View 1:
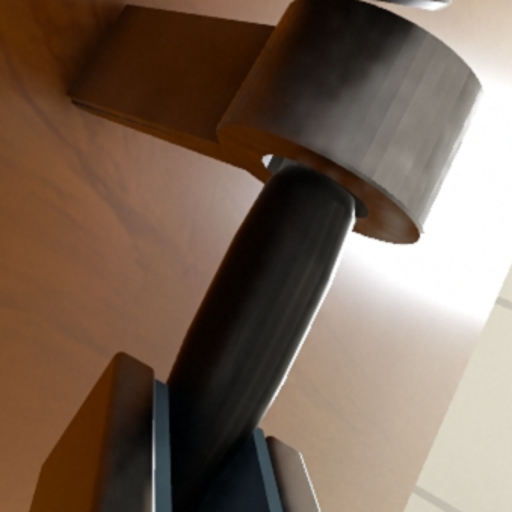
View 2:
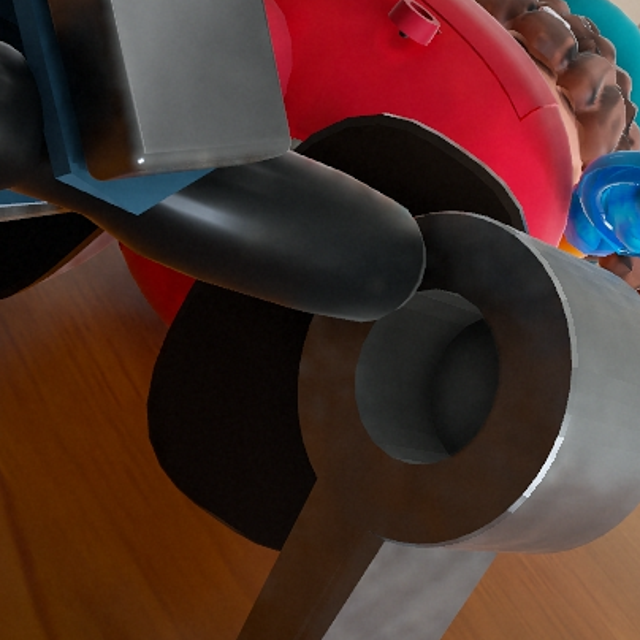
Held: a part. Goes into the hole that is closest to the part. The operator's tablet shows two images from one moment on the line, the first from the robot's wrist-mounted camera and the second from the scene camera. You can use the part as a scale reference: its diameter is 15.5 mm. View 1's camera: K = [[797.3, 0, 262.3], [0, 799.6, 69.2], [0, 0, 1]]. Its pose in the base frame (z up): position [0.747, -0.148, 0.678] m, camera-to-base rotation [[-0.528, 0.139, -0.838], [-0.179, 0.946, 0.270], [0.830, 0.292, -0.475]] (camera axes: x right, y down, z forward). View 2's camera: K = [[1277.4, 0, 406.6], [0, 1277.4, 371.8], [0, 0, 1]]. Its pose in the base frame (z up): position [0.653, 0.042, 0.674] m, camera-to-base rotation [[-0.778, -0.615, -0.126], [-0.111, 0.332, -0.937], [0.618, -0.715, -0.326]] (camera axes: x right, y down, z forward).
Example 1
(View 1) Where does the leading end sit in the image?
(322, 177)
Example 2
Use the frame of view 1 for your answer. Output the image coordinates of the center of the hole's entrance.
(314, 187)
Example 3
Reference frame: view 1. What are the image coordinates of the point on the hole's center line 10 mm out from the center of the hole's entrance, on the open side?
(287, 239)
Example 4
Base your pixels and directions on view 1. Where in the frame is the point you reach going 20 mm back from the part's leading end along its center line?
(262, 299)
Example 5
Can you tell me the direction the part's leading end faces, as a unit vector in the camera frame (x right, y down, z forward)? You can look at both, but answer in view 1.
[0.45, -0.83, 0.32]
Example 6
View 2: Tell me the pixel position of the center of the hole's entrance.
(424, 376)
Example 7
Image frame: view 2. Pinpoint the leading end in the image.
(389, 266)
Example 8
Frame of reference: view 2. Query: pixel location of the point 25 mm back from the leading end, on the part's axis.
(247, 215)
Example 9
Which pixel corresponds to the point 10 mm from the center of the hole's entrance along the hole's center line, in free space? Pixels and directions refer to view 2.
(371, 363)
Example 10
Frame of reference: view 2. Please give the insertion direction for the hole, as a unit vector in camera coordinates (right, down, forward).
[0.59, 0.14, 0.80]
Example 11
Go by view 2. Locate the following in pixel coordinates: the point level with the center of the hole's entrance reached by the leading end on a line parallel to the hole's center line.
(397, 269)
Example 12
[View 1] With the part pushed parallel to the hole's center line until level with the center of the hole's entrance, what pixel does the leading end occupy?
(326, 168)
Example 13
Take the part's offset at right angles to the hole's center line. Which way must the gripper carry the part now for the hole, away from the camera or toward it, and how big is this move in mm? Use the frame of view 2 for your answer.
Toward the camera, 8.2 mm.
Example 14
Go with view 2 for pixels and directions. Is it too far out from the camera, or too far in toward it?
Too far out from the camera, 8.2 mm.
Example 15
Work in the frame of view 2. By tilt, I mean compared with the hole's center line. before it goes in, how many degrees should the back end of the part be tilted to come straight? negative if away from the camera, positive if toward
-2°
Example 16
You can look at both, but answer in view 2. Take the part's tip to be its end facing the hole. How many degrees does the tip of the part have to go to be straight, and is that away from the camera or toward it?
2°, toward the camera
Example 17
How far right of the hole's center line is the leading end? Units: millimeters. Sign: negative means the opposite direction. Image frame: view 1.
0.4
